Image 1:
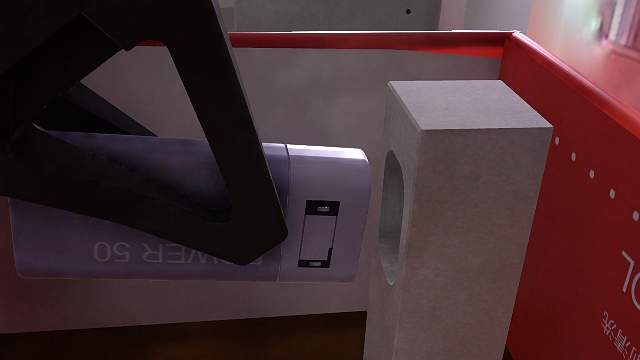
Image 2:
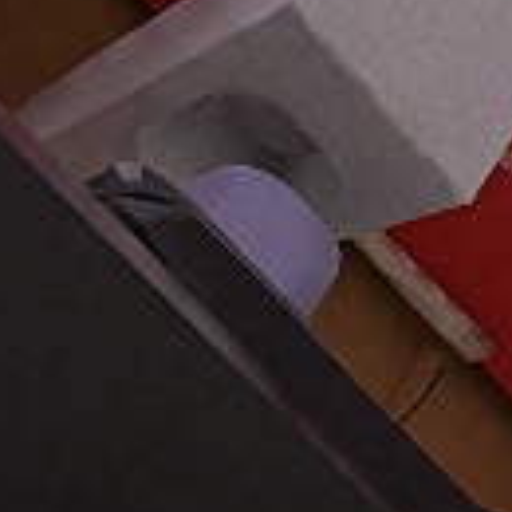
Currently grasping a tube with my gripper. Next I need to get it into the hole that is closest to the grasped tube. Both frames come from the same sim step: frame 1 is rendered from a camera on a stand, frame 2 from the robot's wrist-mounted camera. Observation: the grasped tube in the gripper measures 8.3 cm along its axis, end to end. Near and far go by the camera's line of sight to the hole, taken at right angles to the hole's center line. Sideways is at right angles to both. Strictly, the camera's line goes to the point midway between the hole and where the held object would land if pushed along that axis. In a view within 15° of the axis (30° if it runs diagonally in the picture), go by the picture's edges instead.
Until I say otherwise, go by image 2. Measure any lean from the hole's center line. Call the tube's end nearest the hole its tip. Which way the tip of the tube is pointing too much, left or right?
It points too much to the left.
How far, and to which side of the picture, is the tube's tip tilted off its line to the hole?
2° to the left
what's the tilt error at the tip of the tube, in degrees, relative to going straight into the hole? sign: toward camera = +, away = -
-5°
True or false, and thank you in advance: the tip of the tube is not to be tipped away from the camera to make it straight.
True
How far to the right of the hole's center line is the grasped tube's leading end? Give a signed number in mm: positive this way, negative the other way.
6
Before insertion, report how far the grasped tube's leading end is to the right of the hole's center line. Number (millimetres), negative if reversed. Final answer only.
6
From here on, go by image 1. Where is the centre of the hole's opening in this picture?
(390,218)
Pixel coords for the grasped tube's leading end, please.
(356,216)
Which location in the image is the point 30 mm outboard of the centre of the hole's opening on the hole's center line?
(281,222)
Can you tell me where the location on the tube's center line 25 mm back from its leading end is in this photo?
(262,213)
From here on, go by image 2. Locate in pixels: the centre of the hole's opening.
(234,167)
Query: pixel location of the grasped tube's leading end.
(230,240)
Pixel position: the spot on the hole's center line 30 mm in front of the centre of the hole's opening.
(106,325)
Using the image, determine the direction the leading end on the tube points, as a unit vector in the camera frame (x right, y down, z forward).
[0.46, -0.66, 0.60]
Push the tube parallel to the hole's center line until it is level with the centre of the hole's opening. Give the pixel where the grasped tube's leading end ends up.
(272,186)
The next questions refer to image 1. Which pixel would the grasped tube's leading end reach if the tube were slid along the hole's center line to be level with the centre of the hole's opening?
(395,215)
